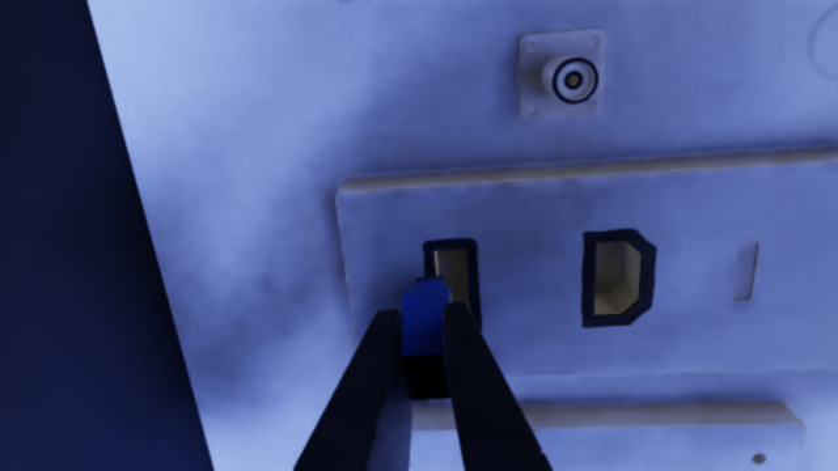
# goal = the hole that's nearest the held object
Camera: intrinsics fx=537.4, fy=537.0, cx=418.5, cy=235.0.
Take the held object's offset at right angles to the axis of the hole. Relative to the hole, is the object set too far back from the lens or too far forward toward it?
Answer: Too far back from the lens, 5 mm.

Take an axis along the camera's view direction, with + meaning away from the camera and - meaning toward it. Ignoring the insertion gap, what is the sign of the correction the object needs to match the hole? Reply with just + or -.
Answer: -

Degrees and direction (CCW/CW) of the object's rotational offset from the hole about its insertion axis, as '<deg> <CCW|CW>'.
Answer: 3 CCW

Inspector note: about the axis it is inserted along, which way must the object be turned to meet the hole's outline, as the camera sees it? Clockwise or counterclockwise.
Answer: clockwise

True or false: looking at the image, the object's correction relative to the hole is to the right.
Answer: True
